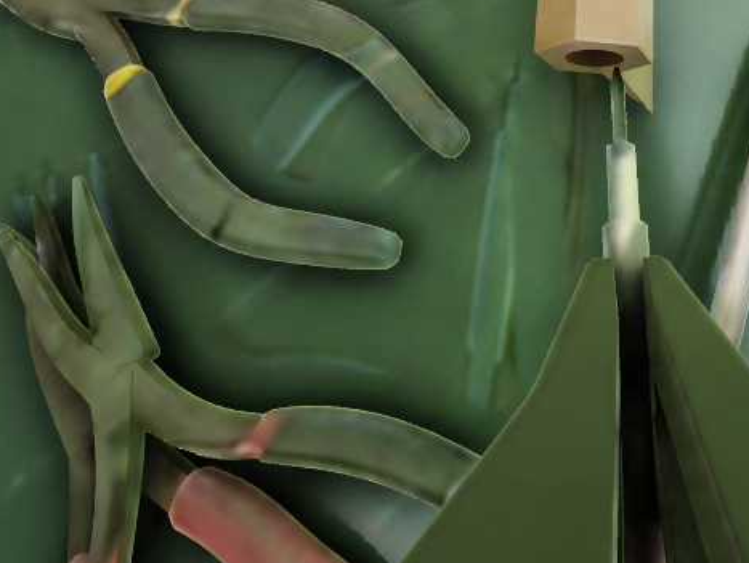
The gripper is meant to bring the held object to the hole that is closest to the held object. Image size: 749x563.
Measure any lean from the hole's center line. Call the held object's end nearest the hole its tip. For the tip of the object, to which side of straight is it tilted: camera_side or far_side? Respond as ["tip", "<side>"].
["tip", "far_side"]
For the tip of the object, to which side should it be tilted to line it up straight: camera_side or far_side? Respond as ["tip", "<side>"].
["tip", "camera_side"]
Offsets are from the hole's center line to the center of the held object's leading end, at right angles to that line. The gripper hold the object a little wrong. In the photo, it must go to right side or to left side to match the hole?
Left side
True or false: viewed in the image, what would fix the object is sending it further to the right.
False
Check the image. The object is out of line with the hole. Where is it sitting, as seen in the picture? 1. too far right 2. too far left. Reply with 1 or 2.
1
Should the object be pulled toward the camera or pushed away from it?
pulled
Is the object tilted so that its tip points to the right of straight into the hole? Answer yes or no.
no
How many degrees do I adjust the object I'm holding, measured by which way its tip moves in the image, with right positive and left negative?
4°
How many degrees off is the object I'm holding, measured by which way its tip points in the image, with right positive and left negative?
-4°
